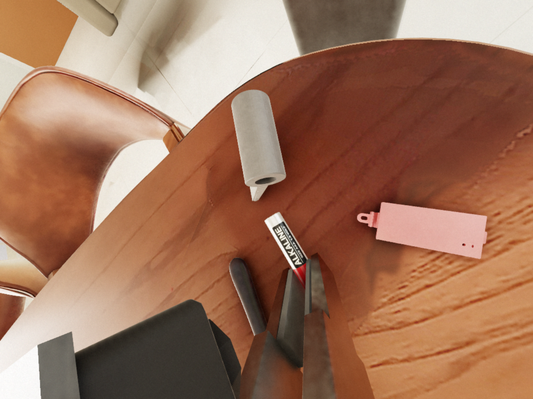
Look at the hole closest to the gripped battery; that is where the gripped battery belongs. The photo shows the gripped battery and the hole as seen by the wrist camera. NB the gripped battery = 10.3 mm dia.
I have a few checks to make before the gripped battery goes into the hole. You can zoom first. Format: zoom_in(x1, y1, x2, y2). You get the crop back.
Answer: zoom_in(190, 150, 340, 300)
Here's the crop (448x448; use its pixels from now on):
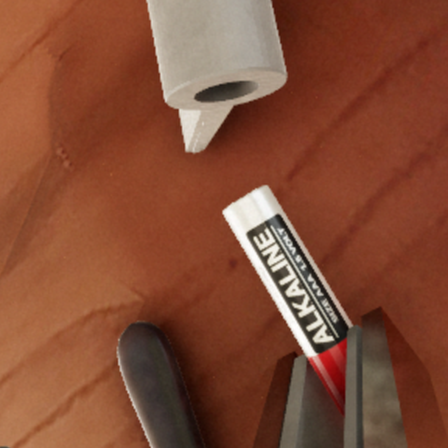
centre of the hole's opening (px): (226, 92)
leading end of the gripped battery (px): (244, 197)
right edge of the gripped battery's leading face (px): (266, 183)
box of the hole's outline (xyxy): [193, 80, 259, 102]
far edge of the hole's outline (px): (228, 100)
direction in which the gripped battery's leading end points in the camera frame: [-0.51, -0.85, 0.15]
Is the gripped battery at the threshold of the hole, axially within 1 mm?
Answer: no
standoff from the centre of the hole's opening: 21 mm
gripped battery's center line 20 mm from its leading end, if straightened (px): (264, 301)
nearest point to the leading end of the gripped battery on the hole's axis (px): (247, 195)
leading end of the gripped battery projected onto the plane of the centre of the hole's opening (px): (224, 96)
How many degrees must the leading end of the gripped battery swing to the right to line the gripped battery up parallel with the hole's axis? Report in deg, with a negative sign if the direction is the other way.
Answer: 20
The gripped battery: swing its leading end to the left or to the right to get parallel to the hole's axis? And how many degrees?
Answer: 20 deg right
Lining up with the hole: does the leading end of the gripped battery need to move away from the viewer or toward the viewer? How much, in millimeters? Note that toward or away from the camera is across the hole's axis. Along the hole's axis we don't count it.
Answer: 3 mm toward
